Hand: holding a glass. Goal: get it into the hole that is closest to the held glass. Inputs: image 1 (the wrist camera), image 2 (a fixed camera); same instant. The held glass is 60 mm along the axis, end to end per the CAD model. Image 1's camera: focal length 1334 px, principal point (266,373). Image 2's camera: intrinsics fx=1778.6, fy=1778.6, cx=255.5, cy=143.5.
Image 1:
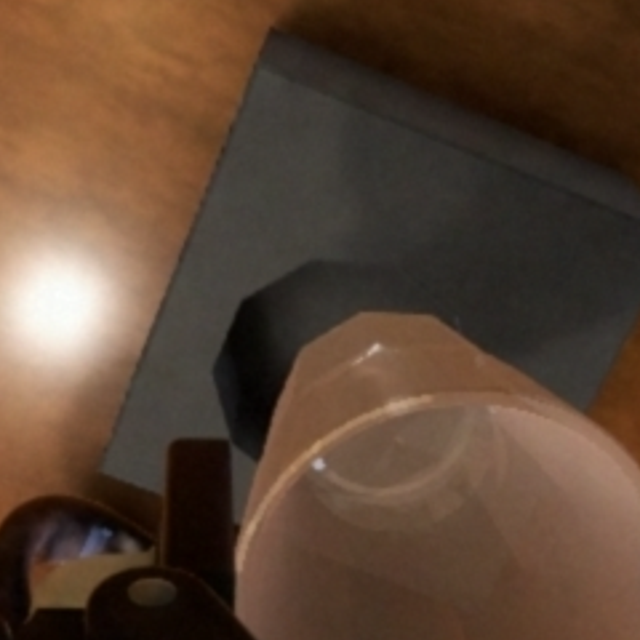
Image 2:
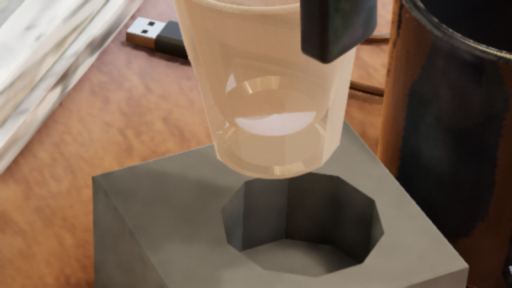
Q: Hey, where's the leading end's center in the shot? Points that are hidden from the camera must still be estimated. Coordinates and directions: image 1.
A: (385,412)

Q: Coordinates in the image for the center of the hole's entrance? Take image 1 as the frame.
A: (342,382)

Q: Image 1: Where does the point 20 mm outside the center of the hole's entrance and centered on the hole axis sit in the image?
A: (343,426)

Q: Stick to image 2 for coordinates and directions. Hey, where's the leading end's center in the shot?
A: (275,143)

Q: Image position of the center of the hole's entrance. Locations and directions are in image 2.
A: (302,221)

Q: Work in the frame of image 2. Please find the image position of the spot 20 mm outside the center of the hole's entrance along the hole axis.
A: (306,167)

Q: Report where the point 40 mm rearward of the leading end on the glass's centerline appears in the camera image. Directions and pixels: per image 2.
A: (270,21)

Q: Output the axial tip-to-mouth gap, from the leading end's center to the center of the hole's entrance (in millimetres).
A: 28.7 mm

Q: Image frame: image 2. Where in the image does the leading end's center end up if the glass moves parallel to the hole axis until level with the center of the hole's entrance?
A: (271,221)

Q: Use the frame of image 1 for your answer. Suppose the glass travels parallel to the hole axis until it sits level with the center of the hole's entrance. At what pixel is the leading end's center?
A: (378,349)

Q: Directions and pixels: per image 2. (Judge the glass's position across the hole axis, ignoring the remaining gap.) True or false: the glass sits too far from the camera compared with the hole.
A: False

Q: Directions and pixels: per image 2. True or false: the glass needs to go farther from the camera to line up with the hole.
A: True

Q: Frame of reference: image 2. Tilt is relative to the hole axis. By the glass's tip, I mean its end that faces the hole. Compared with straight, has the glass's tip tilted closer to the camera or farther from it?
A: Closer to the camera.

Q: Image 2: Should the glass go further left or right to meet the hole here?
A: right

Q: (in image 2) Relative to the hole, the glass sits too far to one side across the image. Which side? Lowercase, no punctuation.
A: left

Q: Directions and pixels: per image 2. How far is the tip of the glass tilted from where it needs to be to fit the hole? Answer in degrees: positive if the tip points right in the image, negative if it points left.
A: +5°

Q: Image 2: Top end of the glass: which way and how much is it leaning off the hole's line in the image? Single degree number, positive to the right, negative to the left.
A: -5°
